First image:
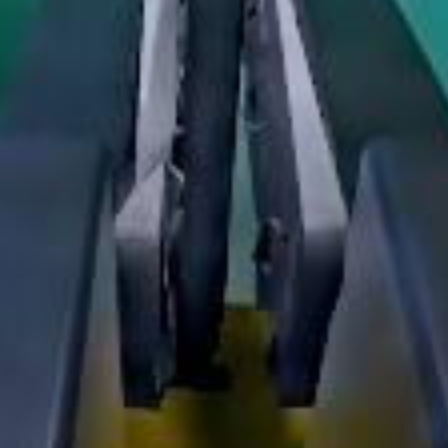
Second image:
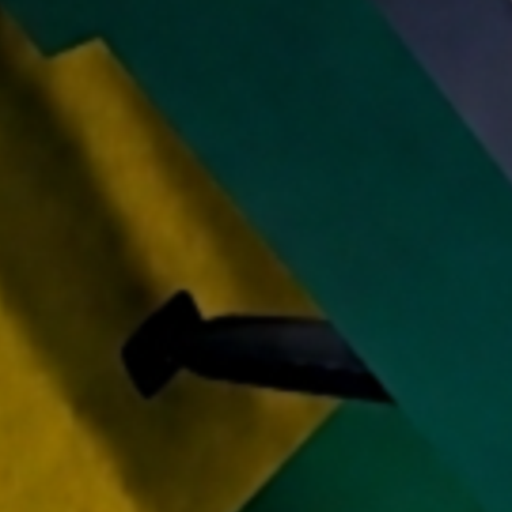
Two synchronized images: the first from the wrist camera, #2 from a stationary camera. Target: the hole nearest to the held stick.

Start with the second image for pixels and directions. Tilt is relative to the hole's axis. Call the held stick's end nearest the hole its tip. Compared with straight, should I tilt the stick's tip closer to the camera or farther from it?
Farther from the camera.
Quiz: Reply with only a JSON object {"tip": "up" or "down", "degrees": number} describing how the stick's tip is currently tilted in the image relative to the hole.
{"tip": "down", "degrees": 2}
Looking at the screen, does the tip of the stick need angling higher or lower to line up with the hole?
Higher
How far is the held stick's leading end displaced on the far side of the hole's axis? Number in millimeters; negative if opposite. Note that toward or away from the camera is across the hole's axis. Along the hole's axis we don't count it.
-0.1
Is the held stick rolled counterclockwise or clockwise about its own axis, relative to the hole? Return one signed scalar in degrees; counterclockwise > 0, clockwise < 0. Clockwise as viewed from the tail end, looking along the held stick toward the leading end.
0
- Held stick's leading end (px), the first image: [195, 373]
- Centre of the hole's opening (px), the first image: [194, 375]
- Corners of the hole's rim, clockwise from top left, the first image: [160, 358], [229, 364], [230, 392], [159, 386]
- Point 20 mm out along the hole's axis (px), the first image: [222, 201]
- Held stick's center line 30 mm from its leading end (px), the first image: [207, 86]
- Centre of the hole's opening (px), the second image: [165, 343]
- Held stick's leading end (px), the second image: [169, 342]
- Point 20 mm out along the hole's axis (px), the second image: [411, 384]
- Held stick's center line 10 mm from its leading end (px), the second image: [295, 356]
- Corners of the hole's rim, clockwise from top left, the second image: [116, 349], [185, 283], [212, 337], [145, 404]
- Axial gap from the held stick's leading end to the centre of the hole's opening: 0.4 mm
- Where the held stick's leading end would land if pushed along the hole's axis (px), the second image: [164, 341]
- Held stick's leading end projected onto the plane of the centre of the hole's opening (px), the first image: [194, 376]
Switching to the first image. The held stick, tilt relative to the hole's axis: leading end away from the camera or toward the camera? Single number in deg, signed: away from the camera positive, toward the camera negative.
-1
